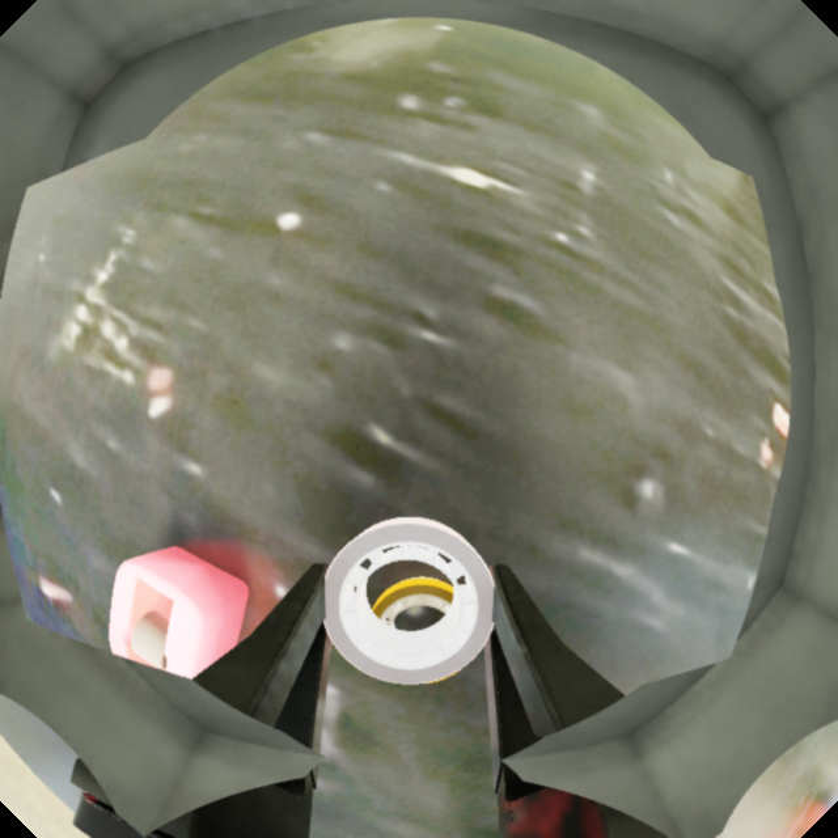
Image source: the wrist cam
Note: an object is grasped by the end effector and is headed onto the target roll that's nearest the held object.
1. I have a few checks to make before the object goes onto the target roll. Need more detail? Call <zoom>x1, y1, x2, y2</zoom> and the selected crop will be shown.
<zoom>200, 360, 630, 790</zoom>
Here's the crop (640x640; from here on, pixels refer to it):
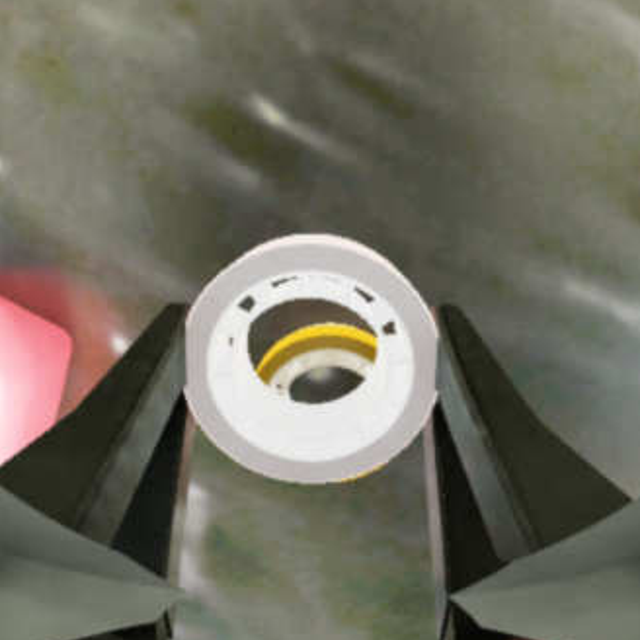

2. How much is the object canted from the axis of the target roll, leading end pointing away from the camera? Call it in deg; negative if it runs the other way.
-2

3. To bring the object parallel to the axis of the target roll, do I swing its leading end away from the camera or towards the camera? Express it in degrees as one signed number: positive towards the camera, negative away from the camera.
-2

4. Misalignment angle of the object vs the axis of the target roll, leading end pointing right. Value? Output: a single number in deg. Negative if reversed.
-1

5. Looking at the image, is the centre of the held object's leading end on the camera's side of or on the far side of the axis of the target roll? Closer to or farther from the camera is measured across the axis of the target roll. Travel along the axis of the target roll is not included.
camera's side

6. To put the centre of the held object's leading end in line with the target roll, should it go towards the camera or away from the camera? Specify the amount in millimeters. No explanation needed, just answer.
away, 26 mm
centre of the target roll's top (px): x=329, y=411
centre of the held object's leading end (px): x=312, y=344
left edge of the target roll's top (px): x=246, y=404
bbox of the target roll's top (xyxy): [246, 333, 413, 482]
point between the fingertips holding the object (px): x=312, y=326
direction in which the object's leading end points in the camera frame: [0.00, 0.18, 0.98]
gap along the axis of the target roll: 33 mm
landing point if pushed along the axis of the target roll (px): x=317, y=314
